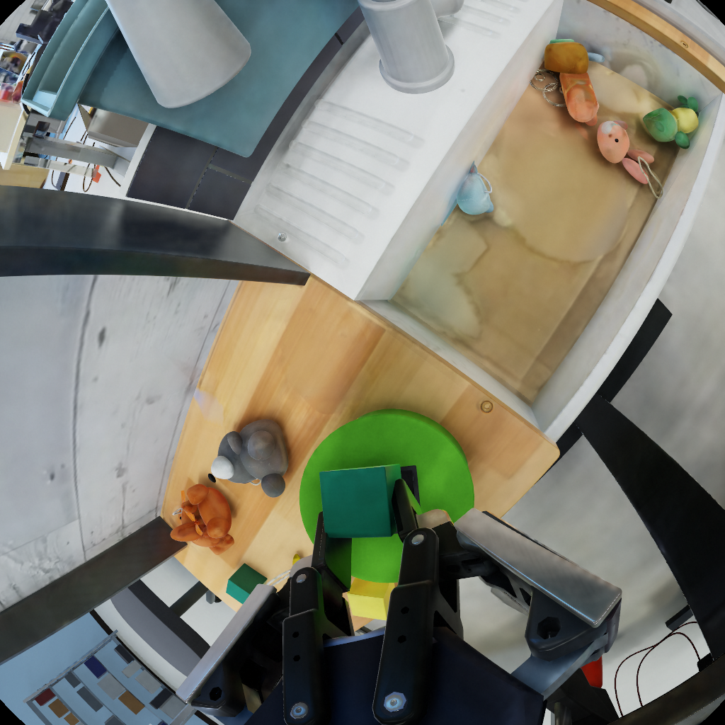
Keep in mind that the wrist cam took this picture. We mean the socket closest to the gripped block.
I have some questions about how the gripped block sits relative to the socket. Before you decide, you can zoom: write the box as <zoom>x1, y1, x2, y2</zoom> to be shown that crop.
<zoom>310, 420, 460, 570</zoom>
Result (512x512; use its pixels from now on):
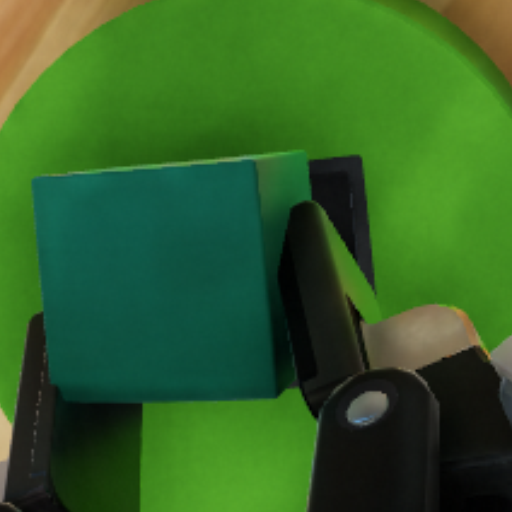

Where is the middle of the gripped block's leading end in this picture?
(218, 258)

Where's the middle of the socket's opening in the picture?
(256, 280)

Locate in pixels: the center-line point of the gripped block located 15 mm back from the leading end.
(185, 272)

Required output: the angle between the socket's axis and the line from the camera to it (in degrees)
10

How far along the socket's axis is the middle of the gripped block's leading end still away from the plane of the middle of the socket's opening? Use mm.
Unclear from nearly end-on: roughly 0 to 15 mm. A side view would settle it.

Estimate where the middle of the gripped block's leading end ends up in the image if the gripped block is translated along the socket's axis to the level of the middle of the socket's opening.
(222, 252)

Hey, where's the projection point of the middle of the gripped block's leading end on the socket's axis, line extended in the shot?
(253, 288)

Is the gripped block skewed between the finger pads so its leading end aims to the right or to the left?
Right

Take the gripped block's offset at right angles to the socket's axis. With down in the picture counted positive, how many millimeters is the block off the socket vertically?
-4 mm

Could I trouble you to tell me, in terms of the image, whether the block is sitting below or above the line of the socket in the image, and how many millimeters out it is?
Above, 4 mm

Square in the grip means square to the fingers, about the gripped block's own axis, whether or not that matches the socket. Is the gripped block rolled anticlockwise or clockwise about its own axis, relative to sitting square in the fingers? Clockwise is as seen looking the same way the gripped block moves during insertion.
Clockwise

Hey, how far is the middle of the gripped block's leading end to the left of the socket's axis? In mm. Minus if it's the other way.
5

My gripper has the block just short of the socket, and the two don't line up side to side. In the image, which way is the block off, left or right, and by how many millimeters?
Left, 5 mm
